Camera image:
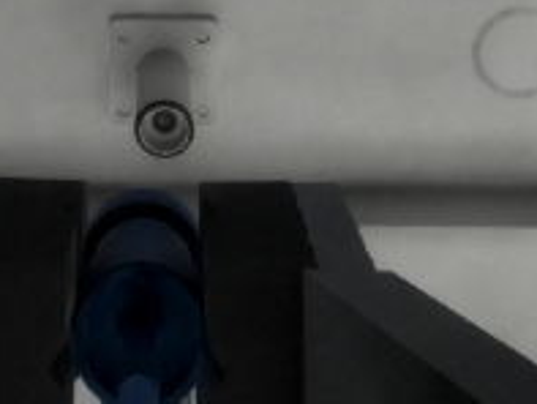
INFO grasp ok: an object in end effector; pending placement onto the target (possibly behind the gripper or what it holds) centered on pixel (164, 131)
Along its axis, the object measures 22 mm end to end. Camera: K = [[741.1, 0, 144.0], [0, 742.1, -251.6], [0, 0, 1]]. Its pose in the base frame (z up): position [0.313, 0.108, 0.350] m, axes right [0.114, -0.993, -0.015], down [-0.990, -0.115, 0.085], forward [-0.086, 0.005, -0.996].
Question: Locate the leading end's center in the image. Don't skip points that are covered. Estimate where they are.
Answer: [143, 253]
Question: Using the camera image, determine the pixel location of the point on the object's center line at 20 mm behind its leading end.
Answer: [137, 374]
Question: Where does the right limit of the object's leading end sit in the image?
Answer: [206, 254]
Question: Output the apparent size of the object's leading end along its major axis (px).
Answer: 136 px
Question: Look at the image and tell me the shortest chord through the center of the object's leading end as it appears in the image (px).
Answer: 125 px
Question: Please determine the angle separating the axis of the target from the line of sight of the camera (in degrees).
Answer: 32°
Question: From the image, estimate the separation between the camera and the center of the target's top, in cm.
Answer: 11.5 cm
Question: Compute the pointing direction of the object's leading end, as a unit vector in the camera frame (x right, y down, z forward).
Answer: [0.02, 0.13, 0.99]
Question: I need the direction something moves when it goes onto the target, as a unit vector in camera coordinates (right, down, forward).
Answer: [0.01, -0.09, 1.00]
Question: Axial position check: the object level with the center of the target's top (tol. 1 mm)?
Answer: no
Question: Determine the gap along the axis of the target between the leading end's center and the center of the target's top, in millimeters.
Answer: 17 mm
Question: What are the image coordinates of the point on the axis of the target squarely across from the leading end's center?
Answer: [166, 221]
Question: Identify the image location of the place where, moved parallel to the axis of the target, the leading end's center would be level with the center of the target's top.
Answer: [145, 157]
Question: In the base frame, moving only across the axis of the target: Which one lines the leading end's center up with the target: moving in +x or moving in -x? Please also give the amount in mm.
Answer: +x, 4 mm
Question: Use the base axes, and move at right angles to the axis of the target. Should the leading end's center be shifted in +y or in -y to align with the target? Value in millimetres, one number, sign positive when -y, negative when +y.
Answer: +2
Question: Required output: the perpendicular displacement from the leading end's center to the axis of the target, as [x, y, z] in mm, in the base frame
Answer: [4.2, -2.2, 0.0]
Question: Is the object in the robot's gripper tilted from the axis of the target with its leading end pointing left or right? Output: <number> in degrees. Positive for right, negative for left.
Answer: +1
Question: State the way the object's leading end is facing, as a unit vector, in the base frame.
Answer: [-0.21, -0.03, -0.98]
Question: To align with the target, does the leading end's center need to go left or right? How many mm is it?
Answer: right, 3 mm
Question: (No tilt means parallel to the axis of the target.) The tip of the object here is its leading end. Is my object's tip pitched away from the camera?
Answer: Yes.
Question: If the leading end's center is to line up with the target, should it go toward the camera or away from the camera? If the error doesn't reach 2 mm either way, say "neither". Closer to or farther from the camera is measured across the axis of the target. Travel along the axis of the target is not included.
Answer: toward
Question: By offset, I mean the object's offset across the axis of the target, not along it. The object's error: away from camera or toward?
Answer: Away from the camera.
